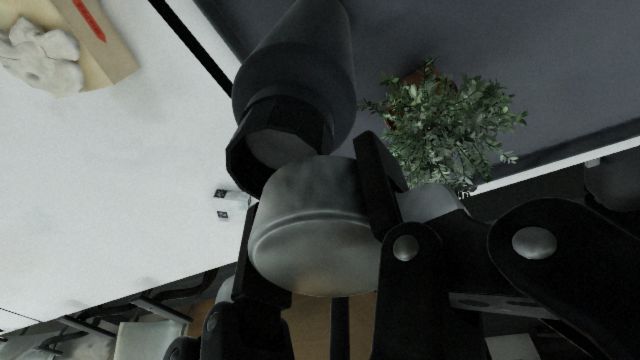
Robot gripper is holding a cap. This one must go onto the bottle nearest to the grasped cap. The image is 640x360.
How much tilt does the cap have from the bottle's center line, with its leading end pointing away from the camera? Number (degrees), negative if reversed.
-1
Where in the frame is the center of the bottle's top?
[276, 170]
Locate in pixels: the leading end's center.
[327, 207]
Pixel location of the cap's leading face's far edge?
[317, 243]
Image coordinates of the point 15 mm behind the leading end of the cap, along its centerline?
[326, 240]
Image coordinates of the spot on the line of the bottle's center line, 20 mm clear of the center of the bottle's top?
[266, 205]
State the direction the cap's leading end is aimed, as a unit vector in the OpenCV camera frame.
[0.05, -0.68, 0.73]
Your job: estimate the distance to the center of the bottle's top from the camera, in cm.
11.2 cm
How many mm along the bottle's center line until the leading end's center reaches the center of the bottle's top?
16.6 mm
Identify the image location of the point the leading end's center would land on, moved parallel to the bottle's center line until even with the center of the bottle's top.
[329, 178]
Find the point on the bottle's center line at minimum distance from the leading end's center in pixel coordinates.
[268, 198]
